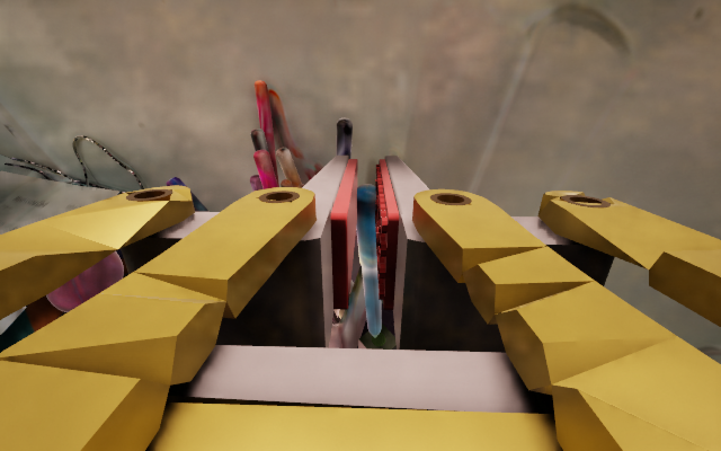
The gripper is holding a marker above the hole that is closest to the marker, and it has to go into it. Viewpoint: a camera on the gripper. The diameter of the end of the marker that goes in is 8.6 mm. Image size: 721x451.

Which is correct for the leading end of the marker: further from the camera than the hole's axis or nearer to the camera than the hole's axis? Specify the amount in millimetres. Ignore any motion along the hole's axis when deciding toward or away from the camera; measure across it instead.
1 mm nearer
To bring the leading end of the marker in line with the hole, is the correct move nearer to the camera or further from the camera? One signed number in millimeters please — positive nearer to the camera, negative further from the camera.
-1
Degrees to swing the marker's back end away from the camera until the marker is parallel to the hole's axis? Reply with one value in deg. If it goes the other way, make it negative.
1
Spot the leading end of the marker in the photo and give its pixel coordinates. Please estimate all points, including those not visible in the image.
(375, 336)
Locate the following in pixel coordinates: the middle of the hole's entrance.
(378, 339)
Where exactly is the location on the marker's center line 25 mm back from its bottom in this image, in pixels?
(374, 320)
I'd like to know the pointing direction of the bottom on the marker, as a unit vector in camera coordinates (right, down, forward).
[0.06, 0.66, 0.75]
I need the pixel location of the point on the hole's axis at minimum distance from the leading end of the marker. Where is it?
(379, 336)
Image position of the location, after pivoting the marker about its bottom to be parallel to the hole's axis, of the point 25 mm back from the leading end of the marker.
(376, 320)
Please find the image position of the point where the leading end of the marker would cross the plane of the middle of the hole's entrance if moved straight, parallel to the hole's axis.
(374, 339)
